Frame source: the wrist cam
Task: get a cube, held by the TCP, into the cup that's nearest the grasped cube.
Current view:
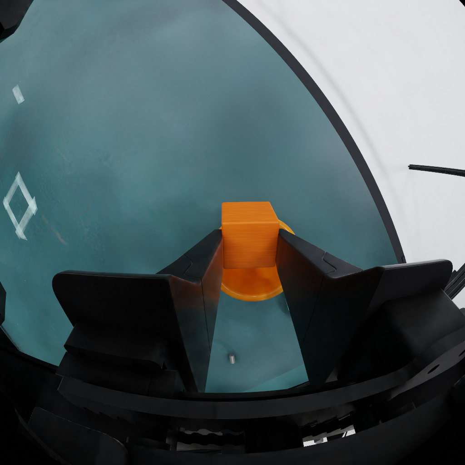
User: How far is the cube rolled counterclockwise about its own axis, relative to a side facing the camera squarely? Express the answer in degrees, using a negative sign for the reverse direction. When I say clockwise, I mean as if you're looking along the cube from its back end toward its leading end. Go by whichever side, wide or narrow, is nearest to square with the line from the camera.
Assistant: -11

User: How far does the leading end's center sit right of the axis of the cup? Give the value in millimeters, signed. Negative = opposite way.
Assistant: -2.2

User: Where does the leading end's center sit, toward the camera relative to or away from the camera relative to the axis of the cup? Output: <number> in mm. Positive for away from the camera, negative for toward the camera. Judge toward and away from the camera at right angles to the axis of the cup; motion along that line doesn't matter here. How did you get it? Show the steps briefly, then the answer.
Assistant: Leading end at [245, 222], cup at [254, 262]
Gap along the axis ≈ 6.4 mm
Pushed straight in, it lands at [245, 219]
Its miss has a component of 43.5 px toward the camera
Scale that way ≈ 1.58 px/mm
Offset = 43.5 / 1.58 = 27.5 mm
=> -27.5

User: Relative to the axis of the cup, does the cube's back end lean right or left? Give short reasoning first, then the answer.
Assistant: Leading end at [245, 222]
20 mm back along its center line: [249, 241]
If it were straight, that would be at [246, 233]
The difference has a component of 1.6 px right
At about 2.12 px/mm, that's 1.6 / 2.12 = 0.8 mm
Its back end leans asin(0.8 / 20) = 2° that way, so its leading end points left
=> Right

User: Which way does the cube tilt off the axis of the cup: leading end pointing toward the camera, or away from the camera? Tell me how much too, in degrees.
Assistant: Toward, 12°

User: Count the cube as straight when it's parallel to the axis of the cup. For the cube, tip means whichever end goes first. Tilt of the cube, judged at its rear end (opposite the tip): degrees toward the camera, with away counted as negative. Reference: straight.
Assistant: -12°
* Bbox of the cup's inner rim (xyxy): [213, 222, 294, 296]
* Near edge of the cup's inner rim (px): [249, 222]
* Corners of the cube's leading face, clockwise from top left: [221, 201], [269, 201], [266, 241], [223, 242]
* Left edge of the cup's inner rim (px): [213, 267]
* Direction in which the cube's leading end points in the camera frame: [-0.04, -0.48, 0.88]
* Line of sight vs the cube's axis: 27°
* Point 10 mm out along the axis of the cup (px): [255, 269]
